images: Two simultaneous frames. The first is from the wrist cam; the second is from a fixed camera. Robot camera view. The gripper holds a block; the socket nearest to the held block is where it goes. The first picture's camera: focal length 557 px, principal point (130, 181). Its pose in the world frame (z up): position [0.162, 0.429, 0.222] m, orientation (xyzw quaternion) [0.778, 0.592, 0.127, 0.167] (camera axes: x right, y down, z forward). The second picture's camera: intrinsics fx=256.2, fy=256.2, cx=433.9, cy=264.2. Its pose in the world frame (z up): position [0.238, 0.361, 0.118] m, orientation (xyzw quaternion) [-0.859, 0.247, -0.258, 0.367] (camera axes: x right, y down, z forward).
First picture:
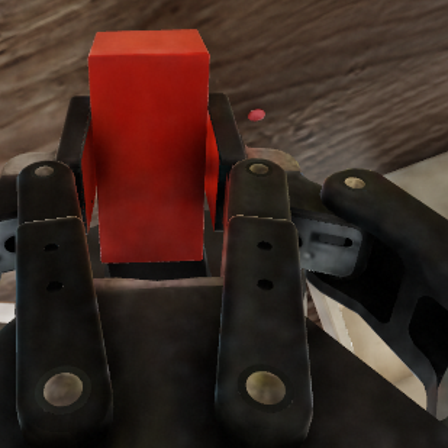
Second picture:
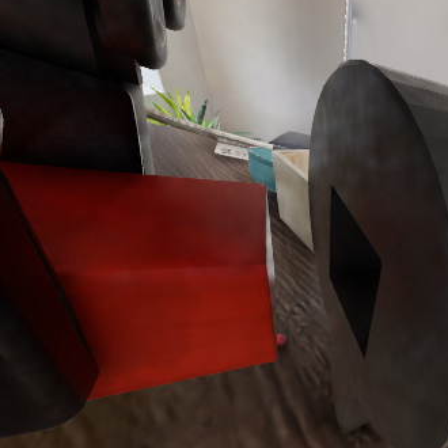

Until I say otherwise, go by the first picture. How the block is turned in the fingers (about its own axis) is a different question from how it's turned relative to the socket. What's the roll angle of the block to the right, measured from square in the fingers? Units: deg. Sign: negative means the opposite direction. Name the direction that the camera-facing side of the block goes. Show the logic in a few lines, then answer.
Across its leading end, its midline runs from (103, 237) to (197, 235)
Square in the fingers, that would run from (103, 237) to (197, 235)
So it's rolled about 0°
Final answer: 0

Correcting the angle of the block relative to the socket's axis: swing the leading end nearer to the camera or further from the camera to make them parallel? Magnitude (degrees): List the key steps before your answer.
If it were straight, the block would be seen about 60° from end-on
It's seen about 58° from end-on
Its tail end leans 60 - 58 = 2° nearer to the camera, so its leading end points further from the camera
Final answer: 2° nearer

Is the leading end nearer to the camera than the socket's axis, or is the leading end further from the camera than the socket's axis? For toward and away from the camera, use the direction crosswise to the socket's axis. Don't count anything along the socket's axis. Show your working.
The first picture: leading end at (150, 236), socket at (156, 275)
The second picture: leading end at (272, 271), socket at (348, 271)
Let g be the gap along the axis, d the offset away from the first picture's camera, and s the offset to the right in the first picture
s ≈ 0.1 mm
In the first picture it looks 12.1 mm out along the axis: 0.83 g + 0.56 d = 12.1
In the second picture it looks -3.1 mm across the axis (down is positive): 0.75 d - 0.66 s = -3.1
Solving: g = 17.3 mm, d = -4.0 mm
Final answer: Nearer
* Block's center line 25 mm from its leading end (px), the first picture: (149, 162)
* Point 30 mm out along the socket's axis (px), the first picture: (143, 194)
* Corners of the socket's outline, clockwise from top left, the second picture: (330, 182), (382, 262), (364, 360), (329, 276)
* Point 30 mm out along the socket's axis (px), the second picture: (204, 296)
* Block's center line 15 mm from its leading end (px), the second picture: (183, 276)
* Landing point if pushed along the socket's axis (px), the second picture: (348, 259)
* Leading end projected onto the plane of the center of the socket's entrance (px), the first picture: (157, 282)
